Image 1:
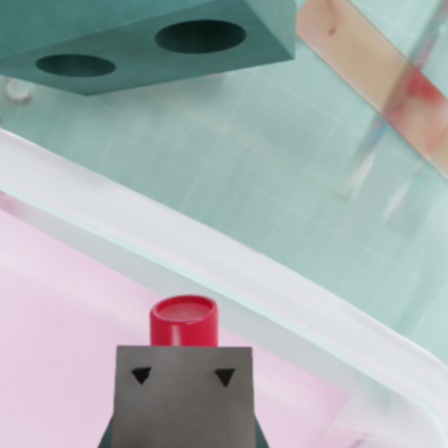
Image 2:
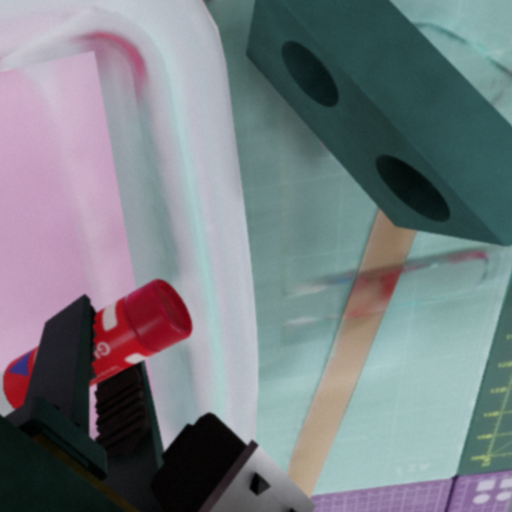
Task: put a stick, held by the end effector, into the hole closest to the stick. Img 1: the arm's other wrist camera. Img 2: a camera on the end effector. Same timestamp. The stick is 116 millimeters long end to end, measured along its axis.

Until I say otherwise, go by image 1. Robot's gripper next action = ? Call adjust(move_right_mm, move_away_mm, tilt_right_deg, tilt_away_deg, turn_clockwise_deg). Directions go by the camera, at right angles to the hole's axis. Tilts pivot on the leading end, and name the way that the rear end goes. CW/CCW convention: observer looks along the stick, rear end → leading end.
adjust(8.9, -7.9, 0, -5, 0)
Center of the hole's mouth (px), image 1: (200,38)
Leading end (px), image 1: (184,306)
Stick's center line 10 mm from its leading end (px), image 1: (185,329)
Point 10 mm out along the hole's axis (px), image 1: (201,71)
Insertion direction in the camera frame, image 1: [-0.04, -0.98, -0.20]
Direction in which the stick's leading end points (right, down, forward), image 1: [-0.05, -0.96, -0.28]
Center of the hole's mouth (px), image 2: (409,188)
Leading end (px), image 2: (174,305)
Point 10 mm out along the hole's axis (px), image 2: (382,205)
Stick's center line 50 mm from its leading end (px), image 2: (87,358)
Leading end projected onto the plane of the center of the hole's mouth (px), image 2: (382,163)
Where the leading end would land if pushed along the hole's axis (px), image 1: (174,48)
